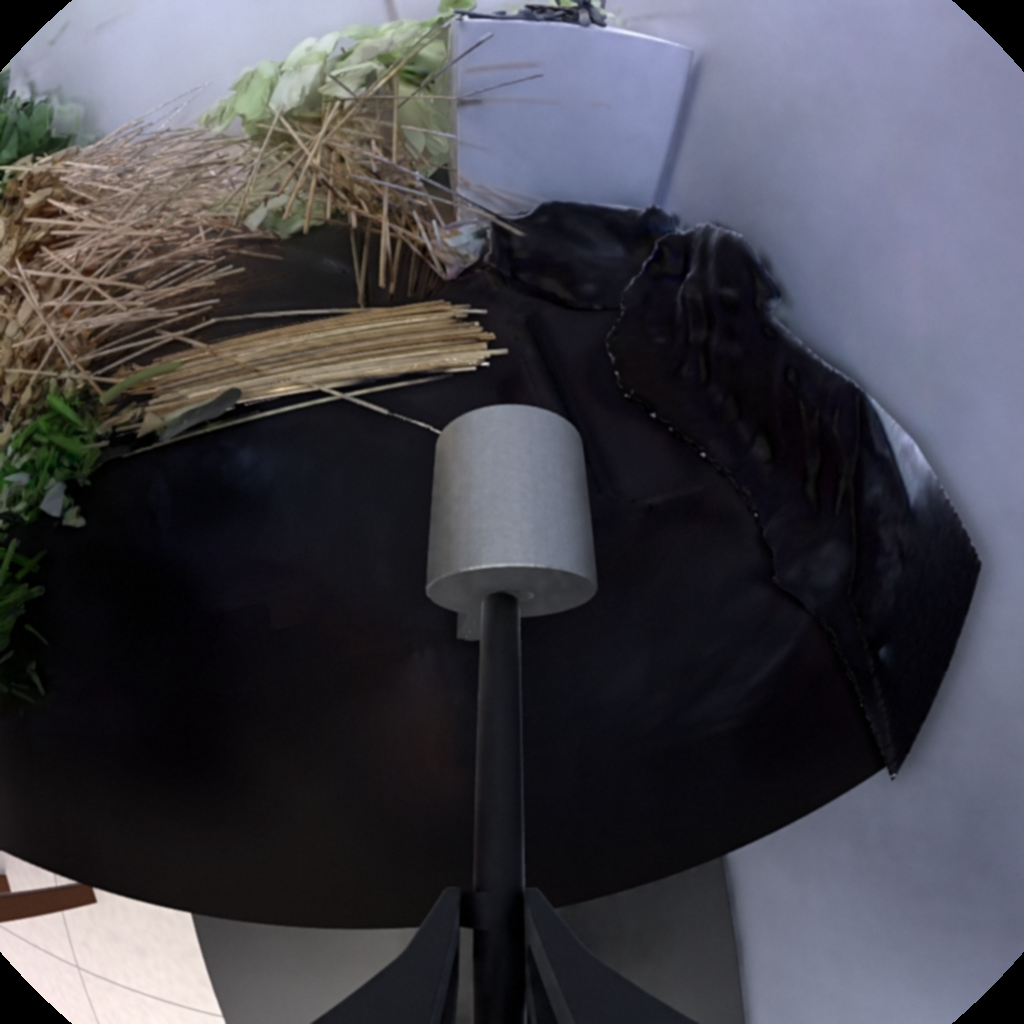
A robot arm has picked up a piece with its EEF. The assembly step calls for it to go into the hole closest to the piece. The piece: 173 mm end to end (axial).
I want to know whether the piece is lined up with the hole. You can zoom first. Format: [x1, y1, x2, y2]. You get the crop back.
[420, 570, 580, 730]
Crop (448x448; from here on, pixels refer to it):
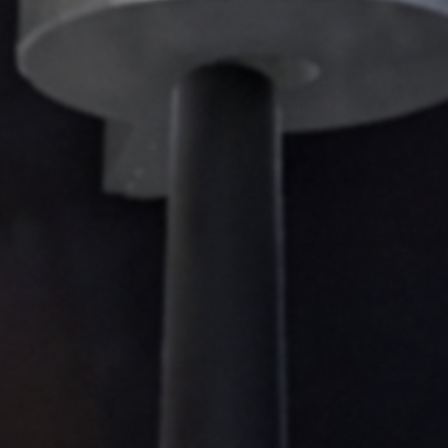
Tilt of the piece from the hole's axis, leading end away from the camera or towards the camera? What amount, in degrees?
away, 19°
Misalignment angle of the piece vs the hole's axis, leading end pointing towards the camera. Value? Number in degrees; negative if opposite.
-19
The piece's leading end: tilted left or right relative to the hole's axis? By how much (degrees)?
right, 1°
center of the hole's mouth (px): (257, 73)
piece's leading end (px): (226, 93)
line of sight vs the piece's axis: 54°
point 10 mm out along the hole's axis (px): (259, 154)
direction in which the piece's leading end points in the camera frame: [0.00, -0.68, 0.73]
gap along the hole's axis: 2.4 mm
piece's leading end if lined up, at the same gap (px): (257, 92)
